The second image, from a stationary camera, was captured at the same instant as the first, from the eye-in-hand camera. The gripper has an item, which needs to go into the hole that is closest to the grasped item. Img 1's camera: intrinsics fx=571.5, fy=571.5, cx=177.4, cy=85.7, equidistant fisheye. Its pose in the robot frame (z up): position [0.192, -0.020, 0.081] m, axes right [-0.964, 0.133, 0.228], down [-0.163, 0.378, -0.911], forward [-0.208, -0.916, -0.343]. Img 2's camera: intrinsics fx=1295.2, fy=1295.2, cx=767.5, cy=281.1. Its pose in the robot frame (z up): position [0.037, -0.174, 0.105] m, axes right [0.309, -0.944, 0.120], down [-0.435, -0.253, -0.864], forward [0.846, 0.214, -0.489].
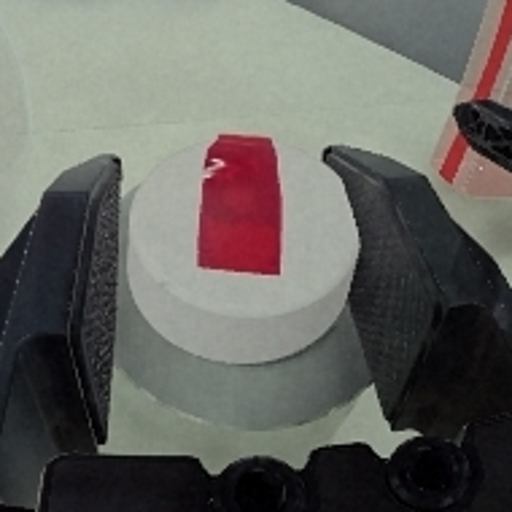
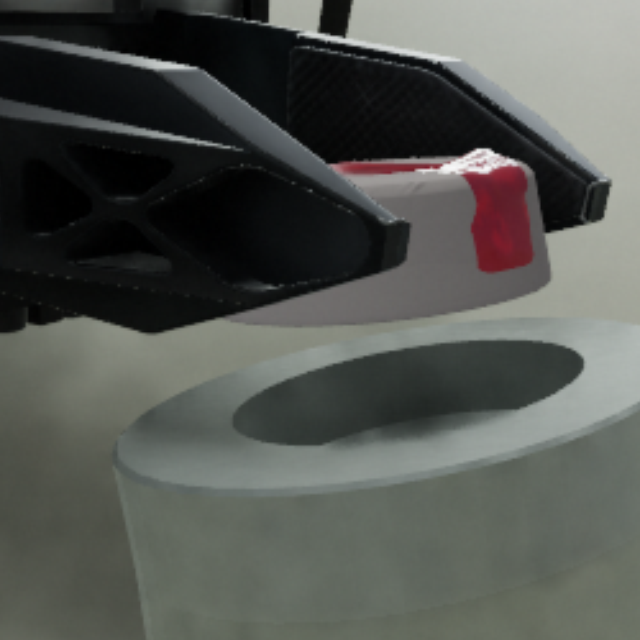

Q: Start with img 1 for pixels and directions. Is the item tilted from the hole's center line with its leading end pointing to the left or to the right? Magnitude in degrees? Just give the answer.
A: Right, 3°
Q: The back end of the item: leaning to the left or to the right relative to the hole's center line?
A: Left
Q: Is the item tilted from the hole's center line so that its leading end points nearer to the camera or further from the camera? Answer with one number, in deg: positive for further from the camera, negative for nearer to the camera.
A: -1
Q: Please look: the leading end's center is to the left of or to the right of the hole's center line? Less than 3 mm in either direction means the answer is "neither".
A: neither
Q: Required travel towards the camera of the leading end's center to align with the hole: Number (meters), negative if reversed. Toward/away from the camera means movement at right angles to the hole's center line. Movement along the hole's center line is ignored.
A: -0.0057
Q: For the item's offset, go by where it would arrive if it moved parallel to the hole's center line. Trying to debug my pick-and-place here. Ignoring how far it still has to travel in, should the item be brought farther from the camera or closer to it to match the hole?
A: Farther
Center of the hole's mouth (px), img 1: (250, 272)
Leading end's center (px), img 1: (240, 263)
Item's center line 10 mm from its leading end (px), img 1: (245, 229)
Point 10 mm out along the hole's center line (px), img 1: (257, 244)
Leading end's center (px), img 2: (385, 291)
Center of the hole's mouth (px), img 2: (413, 386)
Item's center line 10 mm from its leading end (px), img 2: (377, 210)
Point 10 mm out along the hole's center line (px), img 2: (400, 305)
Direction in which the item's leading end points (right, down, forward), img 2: [0.04, 0.98, 0.18]
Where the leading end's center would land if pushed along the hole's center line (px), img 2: (399, 376)
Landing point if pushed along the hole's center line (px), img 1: (233, 293)
